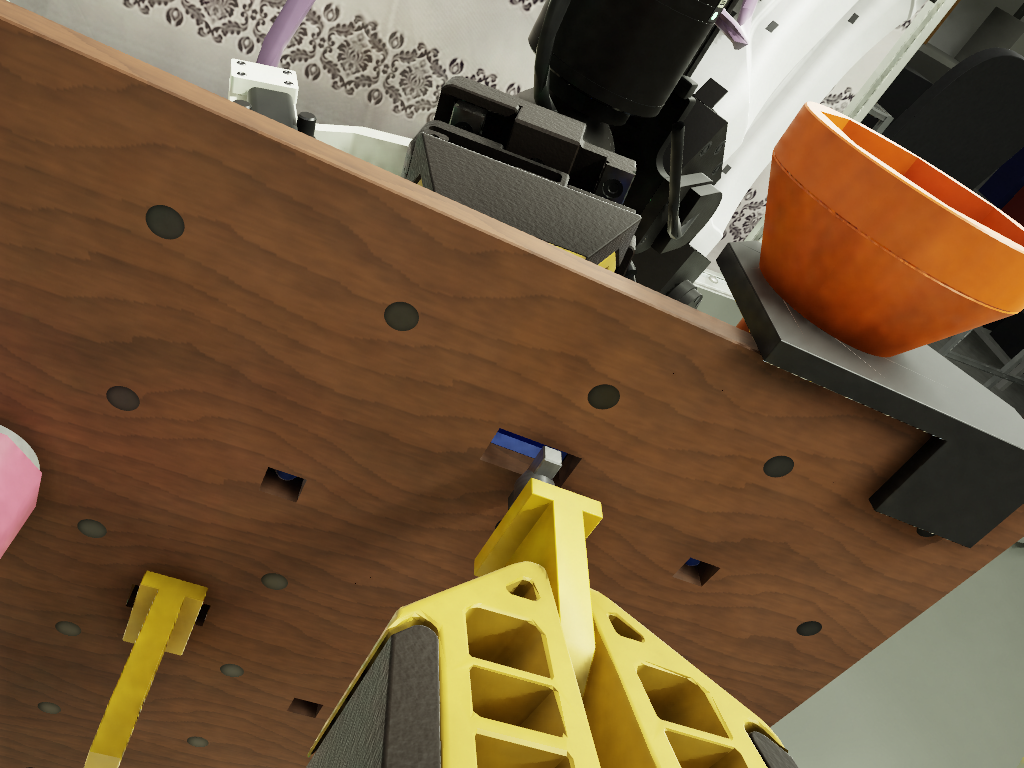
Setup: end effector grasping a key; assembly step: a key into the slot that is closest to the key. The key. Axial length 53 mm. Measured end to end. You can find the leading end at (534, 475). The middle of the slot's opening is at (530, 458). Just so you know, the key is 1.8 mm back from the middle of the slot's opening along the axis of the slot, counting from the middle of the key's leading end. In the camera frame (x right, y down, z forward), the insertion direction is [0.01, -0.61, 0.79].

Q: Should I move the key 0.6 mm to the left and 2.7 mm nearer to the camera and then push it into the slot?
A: Yes. It's already straight, so go ahead.

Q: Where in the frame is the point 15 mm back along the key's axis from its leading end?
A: (535, 532)

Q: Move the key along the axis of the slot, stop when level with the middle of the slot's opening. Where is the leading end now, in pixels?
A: (533, 468)
